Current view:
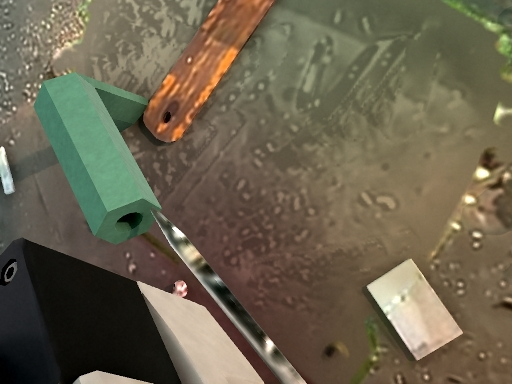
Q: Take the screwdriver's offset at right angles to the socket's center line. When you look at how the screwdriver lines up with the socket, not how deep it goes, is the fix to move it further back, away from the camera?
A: Yes
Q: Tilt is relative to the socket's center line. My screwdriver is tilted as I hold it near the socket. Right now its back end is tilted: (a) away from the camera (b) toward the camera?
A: a
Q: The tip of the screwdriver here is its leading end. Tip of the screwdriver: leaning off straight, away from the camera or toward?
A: Toward
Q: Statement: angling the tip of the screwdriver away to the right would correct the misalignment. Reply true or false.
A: true
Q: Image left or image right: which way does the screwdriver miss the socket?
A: Image right
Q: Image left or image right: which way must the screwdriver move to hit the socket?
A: Image left
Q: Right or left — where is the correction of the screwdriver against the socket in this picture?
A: Left
